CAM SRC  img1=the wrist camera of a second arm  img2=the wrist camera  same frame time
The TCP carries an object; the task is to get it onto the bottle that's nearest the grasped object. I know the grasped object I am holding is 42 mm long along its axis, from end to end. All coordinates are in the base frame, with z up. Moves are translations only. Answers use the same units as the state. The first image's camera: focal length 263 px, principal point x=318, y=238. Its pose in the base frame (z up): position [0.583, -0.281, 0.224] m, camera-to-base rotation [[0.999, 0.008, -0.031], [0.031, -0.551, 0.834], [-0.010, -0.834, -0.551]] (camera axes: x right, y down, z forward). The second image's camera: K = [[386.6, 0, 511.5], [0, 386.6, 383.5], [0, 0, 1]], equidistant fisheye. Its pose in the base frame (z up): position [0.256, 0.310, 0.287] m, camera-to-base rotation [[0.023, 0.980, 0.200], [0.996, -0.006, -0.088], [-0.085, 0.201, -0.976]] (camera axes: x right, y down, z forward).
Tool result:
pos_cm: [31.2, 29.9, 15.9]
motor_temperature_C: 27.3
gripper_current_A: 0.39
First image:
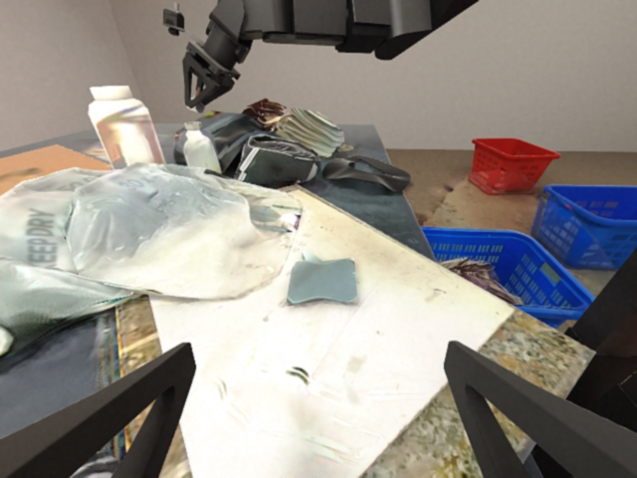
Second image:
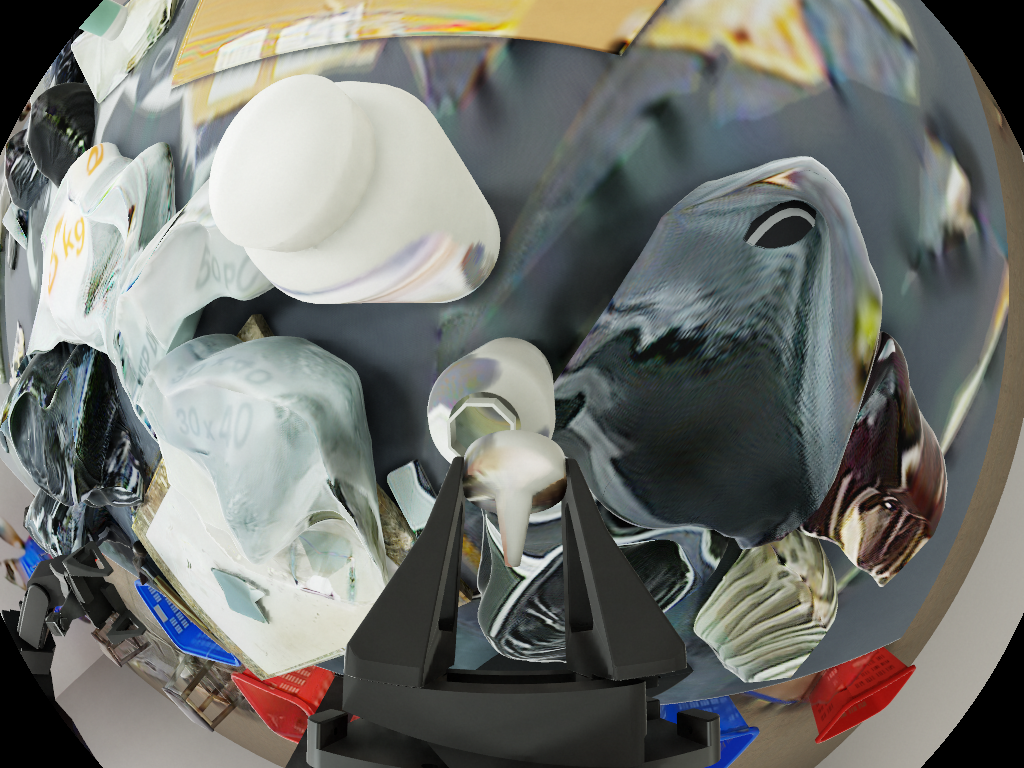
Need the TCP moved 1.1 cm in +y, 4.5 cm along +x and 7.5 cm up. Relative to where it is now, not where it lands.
[4.5, 1.1, 7.5]
